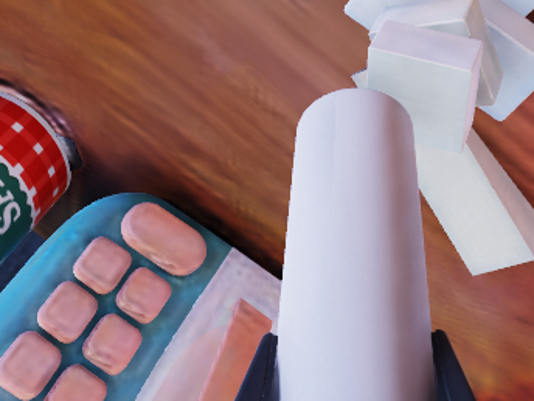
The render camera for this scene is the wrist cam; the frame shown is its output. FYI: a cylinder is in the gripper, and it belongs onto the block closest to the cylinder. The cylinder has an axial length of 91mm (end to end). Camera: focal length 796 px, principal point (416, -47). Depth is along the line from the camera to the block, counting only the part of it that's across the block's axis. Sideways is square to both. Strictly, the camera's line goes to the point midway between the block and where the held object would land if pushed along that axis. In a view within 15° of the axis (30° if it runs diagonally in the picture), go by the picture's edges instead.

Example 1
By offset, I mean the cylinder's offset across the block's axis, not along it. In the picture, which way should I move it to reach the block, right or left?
right
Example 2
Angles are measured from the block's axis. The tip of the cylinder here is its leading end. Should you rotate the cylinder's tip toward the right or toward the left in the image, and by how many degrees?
Toward the right, 20°
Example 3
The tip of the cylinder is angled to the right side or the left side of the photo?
It is angled to the left side.
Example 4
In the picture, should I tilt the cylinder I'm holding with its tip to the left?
No
